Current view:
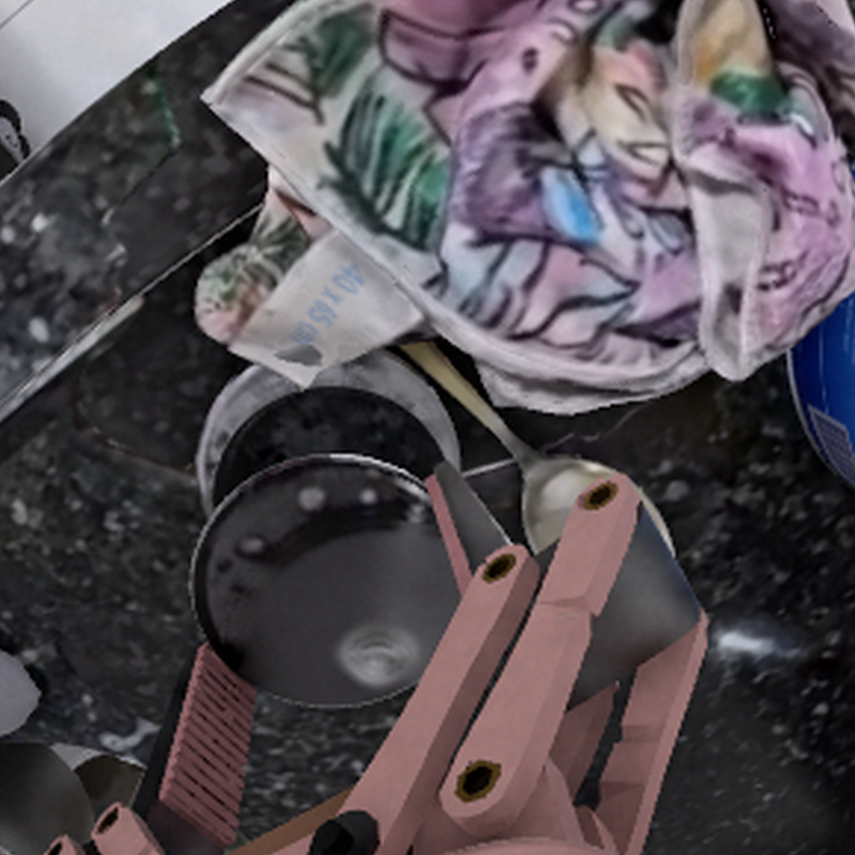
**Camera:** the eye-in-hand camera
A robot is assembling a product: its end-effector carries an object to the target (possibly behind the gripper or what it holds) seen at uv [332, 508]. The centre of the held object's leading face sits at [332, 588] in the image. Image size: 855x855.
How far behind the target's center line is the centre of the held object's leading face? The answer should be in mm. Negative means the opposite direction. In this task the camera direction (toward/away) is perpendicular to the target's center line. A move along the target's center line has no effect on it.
6.3

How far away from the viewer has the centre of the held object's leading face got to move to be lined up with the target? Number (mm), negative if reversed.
-6.3

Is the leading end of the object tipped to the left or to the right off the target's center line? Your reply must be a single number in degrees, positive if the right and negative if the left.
-1

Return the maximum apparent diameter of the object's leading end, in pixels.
280

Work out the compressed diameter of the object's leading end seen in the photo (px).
246

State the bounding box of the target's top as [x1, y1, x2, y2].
[212, 392, 452, 611]

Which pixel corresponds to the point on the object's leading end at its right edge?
[472, 587]

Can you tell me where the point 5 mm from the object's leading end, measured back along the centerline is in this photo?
[333, 598]

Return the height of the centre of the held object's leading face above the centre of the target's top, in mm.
34.4

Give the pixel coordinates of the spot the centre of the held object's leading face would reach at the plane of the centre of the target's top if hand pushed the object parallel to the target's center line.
[332, 528]
